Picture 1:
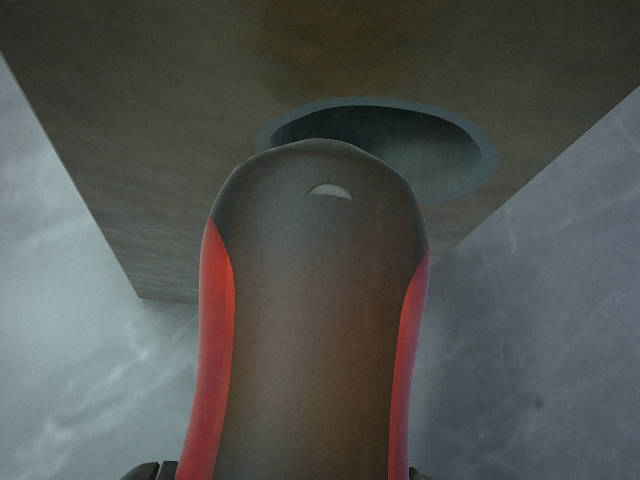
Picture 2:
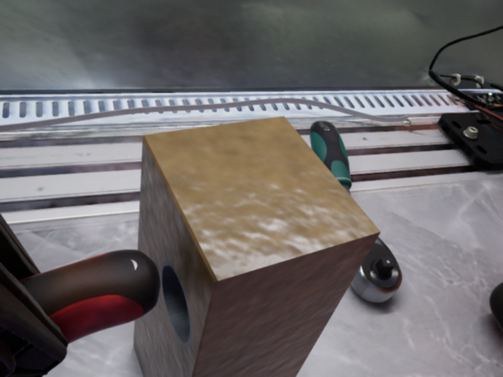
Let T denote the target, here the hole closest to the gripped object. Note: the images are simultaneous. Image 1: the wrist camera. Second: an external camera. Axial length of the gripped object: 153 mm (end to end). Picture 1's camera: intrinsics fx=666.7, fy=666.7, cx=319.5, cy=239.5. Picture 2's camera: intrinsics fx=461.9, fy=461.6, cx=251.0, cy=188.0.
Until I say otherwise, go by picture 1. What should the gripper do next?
Tilt the gripped object's rear end 5.8° toward the viewer, pivoting on its leading end. Move the gripped object 5 mm to the right and 9 mm away from the viewer. Then push it straight in.
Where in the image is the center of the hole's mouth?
[374, 161]
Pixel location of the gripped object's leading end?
[326, 154]
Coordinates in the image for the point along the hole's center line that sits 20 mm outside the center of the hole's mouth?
[360, 348]
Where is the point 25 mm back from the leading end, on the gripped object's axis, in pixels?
[296, 436]
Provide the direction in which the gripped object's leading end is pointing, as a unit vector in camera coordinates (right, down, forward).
[0.10, -0.97, 0.21]
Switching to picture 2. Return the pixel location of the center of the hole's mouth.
[175, 303]
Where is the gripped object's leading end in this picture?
[156, 273]
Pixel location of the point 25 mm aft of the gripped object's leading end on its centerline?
[65, 305]
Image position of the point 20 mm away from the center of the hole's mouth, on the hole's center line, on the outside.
[105, 324]
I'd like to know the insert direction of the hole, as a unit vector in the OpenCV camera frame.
[0.87, -0.18, 0.45]
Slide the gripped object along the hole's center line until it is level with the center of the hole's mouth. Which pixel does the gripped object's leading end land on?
[170, 270]
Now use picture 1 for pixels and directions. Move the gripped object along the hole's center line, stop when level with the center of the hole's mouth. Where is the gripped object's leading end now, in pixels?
[330, 115]
